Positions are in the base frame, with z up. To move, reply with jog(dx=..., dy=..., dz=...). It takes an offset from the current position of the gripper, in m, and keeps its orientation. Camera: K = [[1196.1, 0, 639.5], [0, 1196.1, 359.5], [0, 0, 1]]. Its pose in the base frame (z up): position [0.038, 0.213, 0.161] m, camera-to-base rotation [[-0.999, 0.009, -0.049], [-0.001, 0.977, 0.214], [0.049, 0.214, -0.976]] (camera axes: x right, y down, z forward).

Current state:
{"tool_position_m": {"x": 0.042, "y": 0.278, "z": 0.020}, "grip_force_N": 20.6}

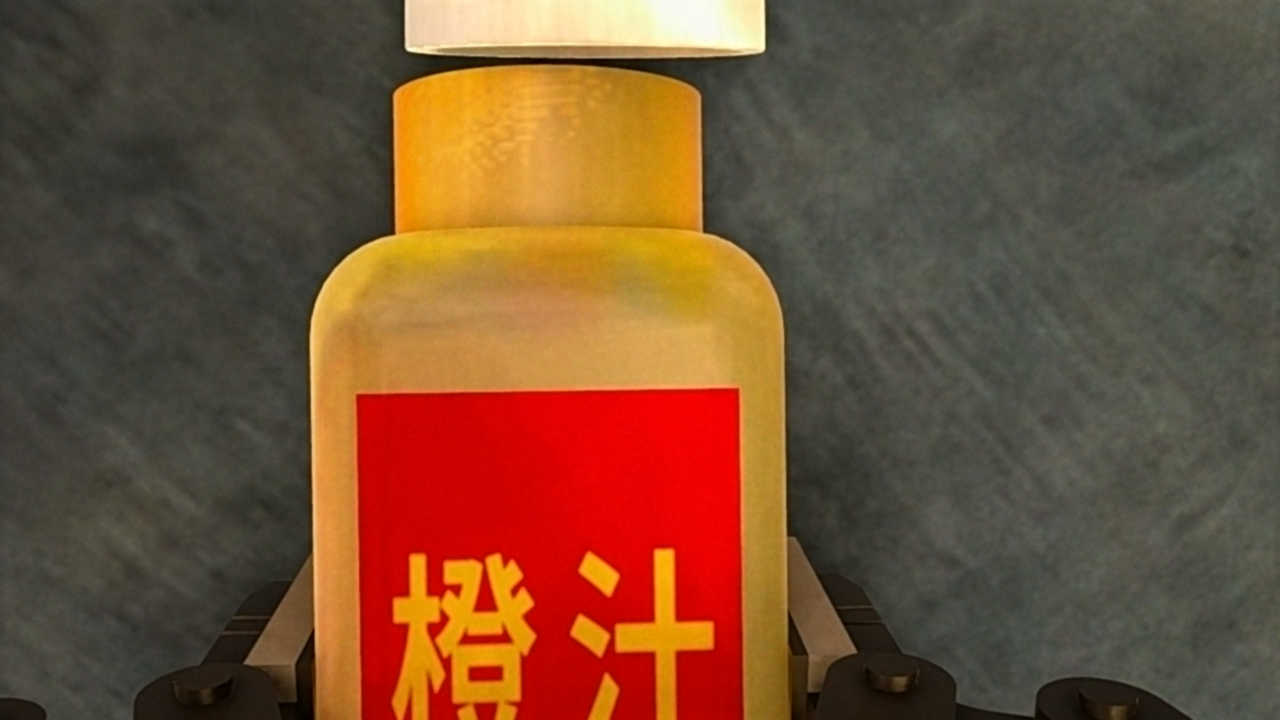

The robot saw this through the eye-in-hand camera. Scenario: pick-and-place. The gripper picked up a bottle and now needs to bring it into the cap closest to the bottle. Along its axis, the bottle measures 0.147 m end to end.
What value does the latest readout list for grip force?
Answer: 20.6 N
